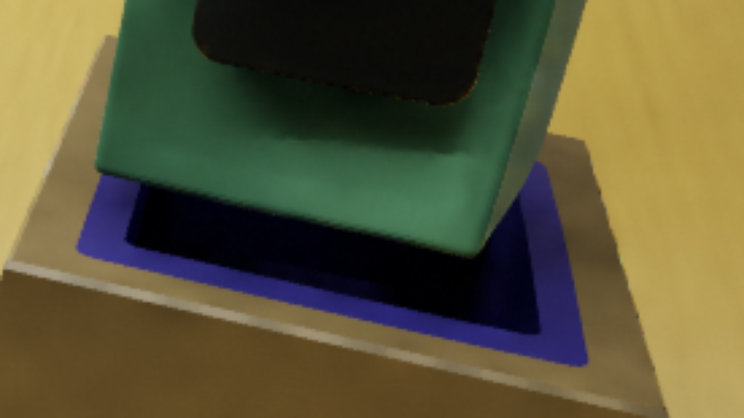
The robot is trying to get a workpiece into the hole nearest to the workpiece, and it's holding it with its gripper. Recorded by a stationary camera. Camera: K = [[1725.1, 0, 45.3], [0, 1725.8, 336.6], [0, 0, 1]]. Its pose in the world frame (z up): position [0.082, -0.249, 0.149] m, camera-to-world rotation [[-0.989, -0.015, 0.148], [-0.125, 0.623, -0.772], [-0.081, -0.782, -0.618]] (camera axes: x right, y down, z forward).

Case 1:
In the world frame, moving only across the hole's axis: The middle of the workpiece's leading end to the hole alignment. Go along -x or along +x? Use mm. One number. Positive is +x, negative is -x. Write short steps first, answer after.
Move right ≈ 1.7 mm, along [-0.97, 0.15, -0.20]
Move farther from the camera ≈ 0.6 mm, along [-0.11, -0.97, -0.21]
x: 1.7 × -0.97 + 0.6 × -0.11 = -1.7 mm
Answer: -1.7
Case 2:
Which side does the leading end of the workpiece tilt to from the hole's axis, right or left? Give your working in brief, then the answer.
Leading end at (327, 170)
10 mm back along its center line: (350, 65)
If it were straight, that would be at (355, 68)
The difference has a component of 5.3 px left
At about 11.41 px/mm, that's 5.3 / 11.41 = 0.5 mm
Its tail end leans asin(0.5 / 10) = 3° that way, so its leading end points right
Answer: right
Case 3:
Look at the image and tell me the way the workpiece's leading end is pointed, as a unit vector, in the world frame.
[0.19, 0.25, -0.95]
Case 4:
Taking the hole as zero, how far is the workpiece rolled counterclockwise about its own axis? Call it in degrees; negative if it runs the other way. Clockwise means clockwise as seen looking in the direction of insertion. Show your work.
Across its leading end, its midline runs from (157, 126) to (507, 218)
Matched to the hole, that would run from (148, 138) to (508, 204)
So it's rolled about 14° clockwise
Answer: -14
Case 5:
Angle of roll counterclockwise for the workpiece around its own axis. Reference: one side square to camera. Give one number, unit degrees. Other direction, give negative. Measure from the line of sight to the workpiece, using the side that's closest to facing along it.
-10
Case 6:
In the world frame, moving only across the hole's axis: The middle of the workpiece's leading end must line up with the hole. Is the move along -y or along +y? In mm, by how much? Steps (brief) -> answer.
Move right ≈ 1.7 mm, along [-0.97, 0.15, -0.20]
Move farther from the camera ≈ 0.6 mm, along [-0.11, -0.97, -0.21]
y: 1.7 × 0.15 + 0.6 × -0.97 = -0.3 mm
Answer: 0.3 mm -y
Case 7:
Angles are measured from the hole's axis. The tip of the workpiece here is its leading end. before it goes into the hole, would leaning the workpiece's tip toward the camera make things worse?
yes
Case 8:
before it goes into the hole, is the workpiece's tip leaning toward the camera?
yes
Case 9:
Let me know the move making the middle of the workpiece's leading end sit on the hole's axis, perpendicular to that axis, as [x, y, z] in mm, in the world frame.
[-1.7, -0.3, -0.4]
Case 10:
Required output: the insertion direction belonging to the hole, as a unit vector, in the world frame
[0.23, 0.18, -0.96]
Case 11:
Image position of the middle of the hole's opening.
(337, 202)
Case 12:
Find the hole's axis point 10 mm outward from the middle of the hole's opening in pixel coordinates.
(365, 102)
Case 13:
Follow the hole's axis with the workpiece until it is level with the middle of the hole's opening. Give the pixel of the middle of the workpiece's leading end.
(319, 200)
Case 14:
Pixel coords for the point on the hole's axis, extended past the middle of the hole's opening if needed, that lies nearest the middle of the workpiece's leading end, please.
(345, 173)
